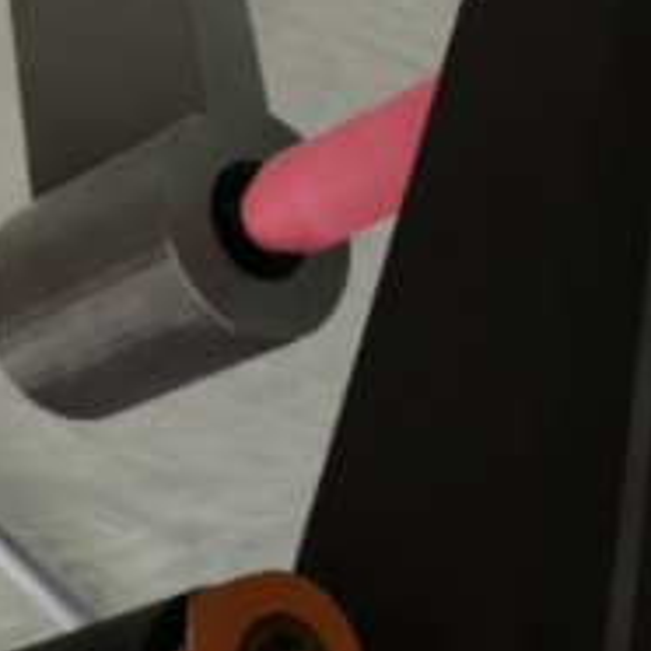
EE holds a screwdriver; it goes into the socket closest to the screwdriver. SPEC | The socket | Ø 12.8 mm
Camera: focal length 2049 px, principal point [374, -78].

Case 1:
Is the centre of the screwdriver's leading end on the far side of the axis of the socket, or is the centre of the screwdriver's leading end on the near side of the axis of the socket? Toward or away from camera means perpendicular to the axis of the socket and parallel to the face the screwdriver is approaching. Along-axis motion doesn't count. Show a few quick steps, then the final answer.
Leading end at [268, 217], socket at [260, 220]
Gap along the axis ≈ 5.9 mm
Pushed straight in, it lands at [229, 235]
Its miss has a component of 34.7 px to the near side
Scale that way ≈ 7.32 px/mm
Offset = 34.7 / 7.32 = 4.7 mm
=> near side

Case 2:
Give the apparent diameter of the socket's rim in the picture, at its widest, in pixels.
129 px

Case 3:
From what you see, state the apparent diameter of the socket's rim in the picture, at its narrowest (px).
89 px

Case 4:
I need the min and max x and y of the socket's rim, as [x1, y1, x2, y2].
[210, 160, 308, 281]

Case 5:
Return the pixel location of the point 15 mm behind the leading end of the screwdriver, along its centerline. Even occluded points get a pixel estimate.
[374, 166]

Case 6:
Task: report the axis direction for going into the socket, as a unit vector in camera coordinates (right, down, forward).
[-0.67, 0.39, 0.62]

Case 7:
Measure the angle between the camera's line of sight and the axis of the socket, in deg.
45 degrees

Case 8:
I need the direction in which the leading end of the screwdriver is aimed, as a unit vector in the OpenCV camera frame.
[-0.68, 0.40, 0.62]

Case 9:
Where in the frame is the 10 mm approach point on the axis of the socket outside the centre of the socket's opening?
[326, 188]
